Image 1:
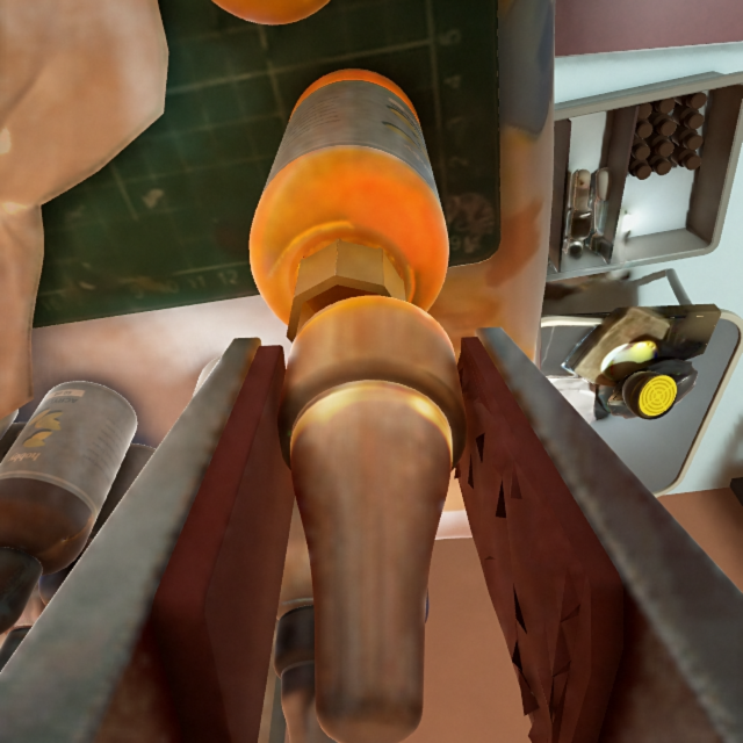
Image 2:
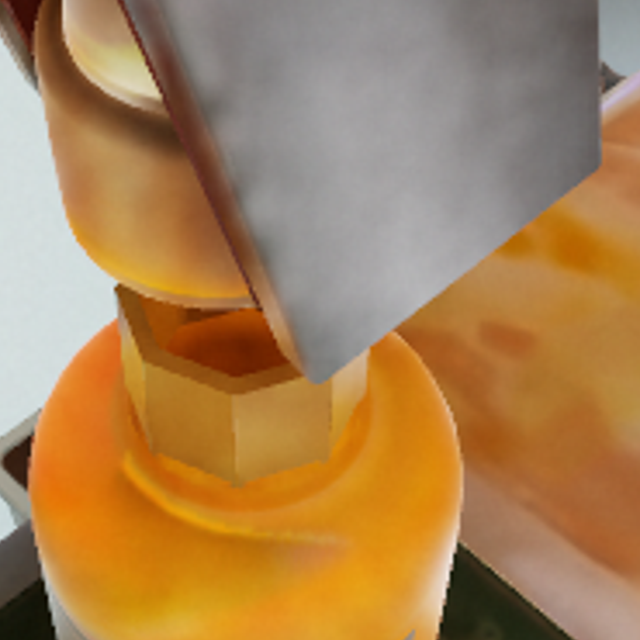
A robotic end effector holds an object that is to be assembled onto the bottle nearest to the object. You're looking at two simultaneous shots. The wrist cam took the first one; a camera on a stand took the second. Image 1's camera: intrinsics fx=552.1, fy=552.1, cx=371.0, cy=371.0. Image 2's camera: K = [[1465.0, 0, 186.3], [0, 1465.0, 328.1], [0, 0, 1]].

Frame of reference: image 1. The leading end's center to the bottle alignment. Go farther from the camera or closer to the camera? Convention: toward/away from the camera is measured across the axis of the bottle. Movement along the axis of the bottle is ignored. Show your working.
Image 1: leading end at (372, 368), bottle at (346, 328)
Image 2: leading end at (230, 177), bottle at (242, 292)
Let g be the gap along the axis, d the offset away from image 1's camera, and s the offset to the right in image 1
s ≈ 3.7 mm
In image 1 it looks 5.3 mm out along the axis: 0.58 g + 0.82 d - 0.03 s = 5.3
In image 2 it looks -0.7 mm across the axis (right is positive): 0.86 d - 0.52 s = -0.7
Solving: g = 7.3 mm, d = 1.4 mm
Final answer: closer
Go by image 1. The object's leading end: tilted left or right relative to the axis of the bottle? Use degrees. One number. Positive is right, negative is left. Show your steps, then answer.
Leading end at (372, 368)
30 mm back along its center line: (371, 554)
If it were straight, that would be at (374, 568)
The difference has a component of 4.3 px left
At about 10.63 px/mm, that's 4.3 / 10.63 = 0.4 mm
Its back end leans asin(0.4 / 30) = 1° that way, so its leading end points right
Final answer: 1
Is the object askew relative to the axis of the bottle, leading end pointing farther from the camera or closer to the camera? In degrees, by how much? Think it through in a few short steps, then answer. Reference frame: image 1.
If it were straight, the object would be seen about 39° from end-on
It's seen about 35° from end-on
Its back end leans 39 - 35 = 4° closer to the camera, so its leading end points farther from the camera
Final answer: farther, 4°
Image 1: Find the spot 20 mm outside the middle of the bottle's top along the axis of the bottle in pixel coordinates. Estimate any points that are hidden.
(341, 427)
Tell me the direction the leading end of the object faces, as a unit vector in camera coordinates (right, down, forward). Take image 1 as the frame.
[0.00, -0.58, 0.82]
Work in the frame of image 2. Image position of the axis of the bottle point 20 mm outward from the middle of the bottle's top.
(239, 68)
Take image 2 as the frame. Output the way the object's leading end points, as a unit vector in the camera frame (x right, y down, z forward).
[0.10, 0.60, 0.80]
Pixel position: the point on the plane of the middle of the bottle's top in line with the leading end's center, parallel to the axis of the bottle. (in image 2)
(232, 251)
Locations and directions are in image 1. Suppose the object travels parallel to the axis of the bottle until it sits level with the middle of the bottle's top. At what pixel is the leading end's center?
(371, 337)
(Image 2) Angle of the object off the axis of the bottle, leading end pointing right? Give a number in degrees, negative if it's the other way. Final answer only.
3
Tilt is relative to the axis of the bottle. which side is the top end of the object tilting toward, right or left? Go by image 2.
left
